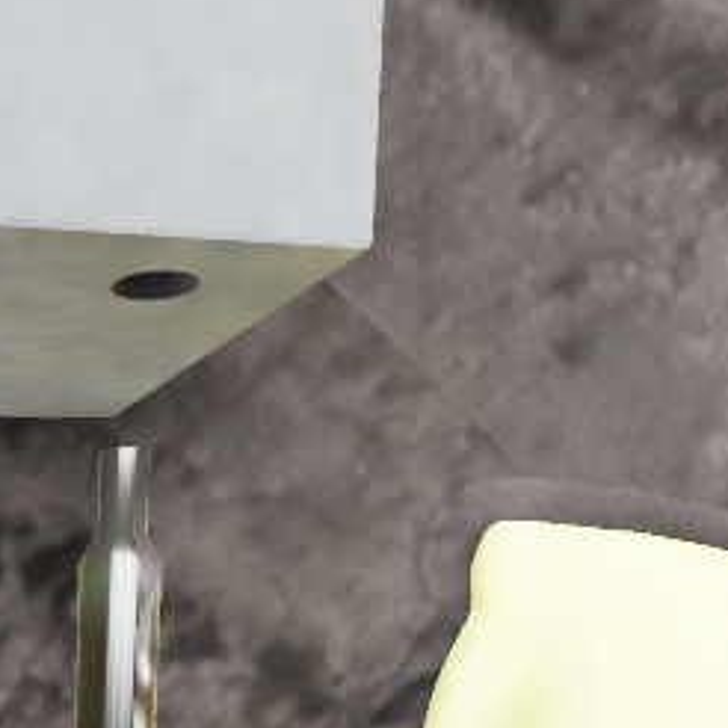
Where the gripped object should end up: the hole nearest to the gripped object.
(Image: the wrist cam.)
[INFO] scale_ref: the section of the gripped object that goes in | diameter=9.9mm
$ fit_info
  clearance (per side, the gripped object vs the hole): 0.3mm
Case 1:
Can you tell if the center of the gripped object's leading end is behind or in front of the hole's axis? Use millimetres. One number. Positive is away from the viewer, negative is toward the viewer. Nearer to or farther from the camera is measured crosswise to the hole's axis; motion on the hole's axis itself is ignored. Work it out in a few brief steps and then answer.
Leading end at (124, 450), hole at (154, 285)
Gap along the axis ≈ 19.4 mm
Pushed straight in, it lands at (128, 281)
Its miss has a component of 6.7 px toward the viewer
Scale that way ≈ 2.75 px/mm
Offset = 6.7 / 2.75 = 2.4 mm
So: -2.4
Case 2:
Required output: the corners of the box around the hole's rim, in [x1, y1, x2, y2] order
[110, 270, 200, 300]
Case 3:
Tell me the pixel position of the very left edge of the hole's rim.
(109, 288)
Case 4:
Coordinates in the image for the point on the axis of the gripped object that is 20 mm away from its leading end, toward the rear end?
(118, 619)
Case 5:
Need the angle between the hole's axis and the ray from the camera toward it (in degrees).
73
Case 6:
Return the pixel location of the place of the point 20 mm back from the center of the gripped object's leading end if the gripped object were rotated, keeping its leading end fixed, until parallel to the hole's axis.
(121, 619)
